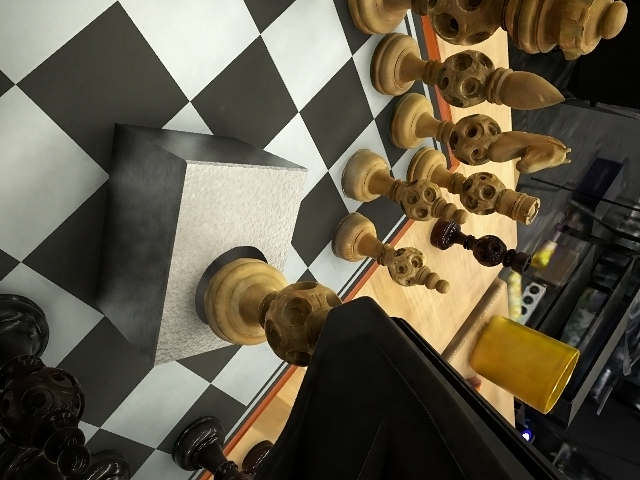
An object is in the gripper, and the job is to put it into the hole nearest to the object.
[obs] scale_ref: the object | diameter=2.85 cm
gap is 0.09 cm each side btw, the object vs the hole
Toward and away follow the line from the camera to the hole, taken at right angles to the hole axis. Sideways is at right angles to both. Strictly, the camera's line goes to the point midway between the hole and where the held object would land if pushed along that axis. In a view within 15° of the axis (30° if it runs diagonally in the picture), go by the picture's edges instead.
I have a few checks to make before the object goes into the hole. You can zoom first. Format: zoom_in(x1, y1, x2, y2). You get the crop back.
zoom_in(150, 220, 410, 480)
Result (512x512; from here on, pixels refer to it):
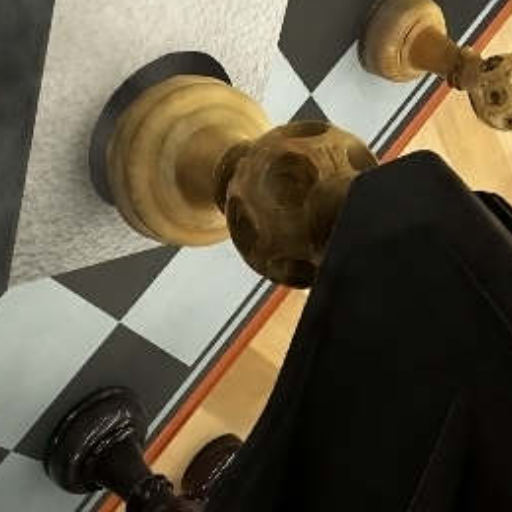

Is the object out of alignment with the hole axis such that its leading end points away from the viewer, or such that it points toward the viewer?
away

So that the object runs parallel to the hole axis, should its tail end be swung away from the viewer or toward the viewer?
away

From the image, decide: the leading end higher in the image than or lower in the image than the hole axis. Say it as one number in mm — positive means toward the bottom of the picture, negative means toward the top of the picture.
1.5

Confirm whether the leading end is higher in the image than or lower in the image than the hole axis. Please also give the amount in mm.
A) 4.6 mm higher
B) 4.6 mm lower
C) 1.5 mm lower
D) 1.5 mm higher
C

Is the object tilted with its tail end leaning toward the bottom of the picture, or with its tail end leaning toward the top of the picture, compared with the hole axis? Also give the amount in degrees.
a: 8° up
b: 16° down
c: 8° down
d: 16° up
a

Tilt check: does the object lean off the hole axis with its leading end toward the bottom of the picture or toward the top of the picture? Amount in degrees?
8° down
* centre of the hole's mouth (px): (164, 131)
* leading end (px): (186, 158)
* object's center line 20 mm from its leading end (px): (236, 175)
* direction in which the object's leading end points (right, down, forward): [-0.52, -0.01, 0.85]
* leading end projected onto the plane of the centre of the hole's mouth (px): (161, 140)
